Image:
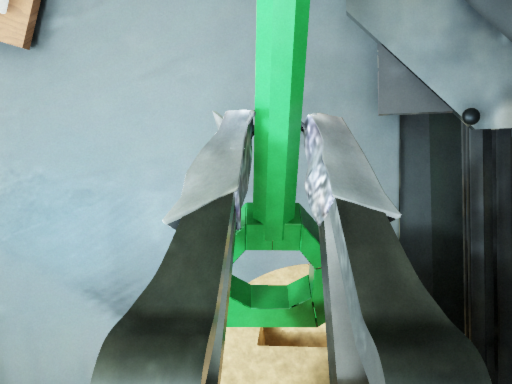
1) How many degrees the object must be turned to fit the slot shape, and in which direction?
9° clockwise
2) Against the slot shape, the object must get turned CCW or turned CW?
CW
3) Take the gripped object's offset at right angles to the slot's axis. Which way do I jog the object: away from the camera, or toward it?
away
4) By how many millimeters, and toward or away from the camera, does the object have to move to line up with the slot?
11.5 mm away from the camera.
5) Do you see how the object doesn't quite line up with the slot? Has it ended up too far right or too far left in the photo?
It's ended up too far left.
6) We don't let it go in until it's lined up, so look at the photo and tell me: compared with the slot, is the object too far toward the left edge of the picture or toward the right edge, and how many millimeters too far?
Toward the left edge, 14.2 mm
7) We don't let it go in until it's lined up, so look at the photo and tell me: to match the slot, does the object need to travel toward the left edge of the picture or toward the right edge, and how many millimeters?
Toward the right edge, 14.2 mm
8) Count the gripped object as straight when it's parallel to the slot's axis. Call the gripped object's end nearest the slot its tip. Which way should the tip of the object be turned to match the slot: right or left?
Right
